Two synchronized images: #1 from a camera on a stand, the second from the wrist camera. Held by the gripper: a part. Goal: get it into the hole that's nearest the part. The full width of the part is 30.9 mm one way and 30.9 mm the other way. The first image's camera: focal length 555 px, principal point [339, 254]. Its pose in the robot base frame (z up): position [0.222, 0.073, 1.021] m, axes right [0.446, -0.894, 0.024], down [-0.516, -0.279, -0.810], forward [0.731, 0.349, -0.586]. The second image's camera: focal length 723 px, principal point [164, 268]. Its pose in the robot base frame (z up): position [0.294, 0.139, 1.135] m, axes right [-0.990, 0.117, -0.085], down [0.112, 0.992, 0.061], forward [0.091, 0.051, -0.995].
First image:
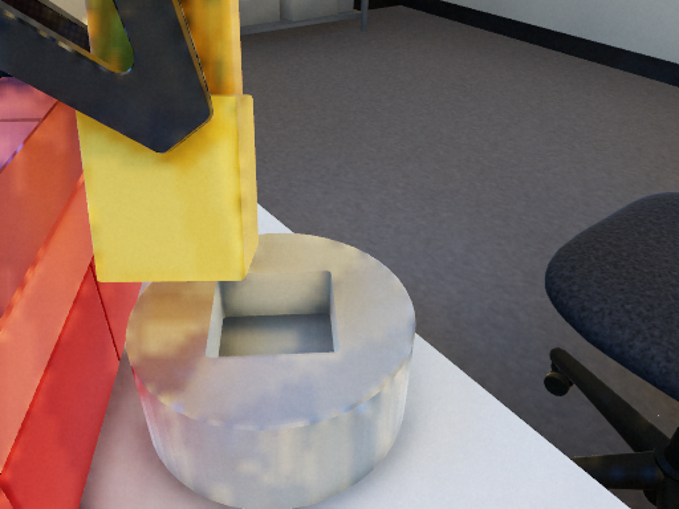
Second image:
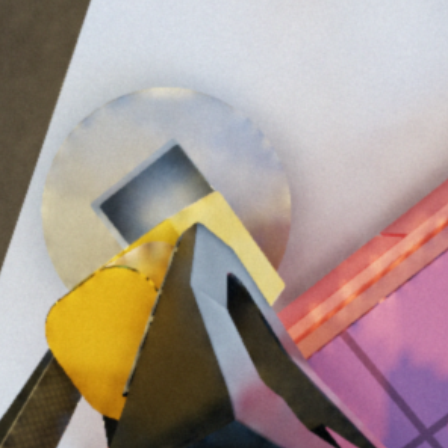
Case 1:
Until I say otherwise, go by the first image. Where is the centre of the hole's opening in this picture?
[274, 309]

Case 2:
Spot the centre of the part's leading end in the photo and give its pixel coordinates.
[187, 260]

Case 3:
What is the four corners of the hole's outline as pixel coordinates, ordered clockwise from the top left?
[217, 274], [330, 270], [340, 351], [204, 357]

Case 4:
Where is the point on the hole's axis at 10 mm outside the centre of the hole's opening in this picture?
[272, 279]

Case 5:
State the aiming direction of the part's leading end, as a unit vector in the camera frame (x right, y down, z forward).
[0.00, 0.96, 0.28]

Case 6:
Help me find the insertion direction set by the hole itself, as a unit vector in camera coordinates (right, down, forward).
[-0.02, 0.81, 0.59]

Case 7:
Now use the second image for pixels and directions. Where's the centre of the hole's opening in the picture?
[164, 213]

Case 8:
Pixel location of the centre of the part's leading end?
[206, 268]

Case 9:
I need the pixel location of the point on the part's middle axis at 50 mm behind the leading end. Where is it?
[134, 331]

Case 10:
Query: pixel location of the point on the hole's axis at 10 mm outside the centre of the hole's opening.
[161, 213]

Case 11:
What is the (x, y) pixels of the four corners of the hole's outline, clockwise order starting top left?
[88, 204], [173, 136], [241, 223], [155, 289]

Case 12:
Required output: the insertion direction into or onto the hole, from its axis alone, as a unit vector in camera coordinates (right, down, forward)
[0.08, -0.06, 0.99]

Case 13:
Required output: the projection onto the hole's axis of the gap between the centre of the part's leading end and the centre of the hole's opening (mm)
17.3 mm

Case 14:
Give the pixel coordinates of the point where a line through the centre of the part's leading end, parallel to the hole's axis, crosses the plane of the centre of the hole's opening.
[208, 265]

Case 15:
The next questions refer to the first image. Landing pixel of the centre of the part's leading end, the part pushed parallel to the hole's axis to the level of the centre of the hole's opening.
[196, 315]

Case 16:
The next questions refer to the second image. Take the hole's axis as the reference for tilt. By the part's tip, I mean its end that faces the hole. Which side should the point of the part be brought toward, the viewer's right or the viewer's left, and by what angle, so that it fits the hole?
The viewer's left, 16°

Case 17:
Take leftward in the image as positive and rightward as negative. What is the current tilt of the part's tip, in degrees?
-16°

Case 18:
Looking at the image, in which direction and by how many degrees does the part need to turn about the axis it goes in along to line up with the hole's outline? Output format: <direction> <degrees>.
counterclockwise 3

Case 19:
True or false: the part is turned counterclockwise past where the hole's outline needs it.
False

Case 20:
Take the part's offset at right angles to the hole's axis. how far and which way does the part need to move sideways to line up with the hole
12.8 mm left

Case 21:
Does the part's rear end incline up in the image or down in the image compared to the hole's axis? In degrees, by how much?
down, 12°

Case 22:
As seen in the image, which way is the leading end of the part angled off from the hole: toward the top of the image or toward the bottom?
top

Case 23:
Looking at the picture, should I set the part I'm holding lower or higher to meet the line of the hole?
higher

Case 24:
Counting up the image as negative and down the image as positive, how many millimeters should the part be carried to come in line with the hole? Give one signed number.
-14.9 mm
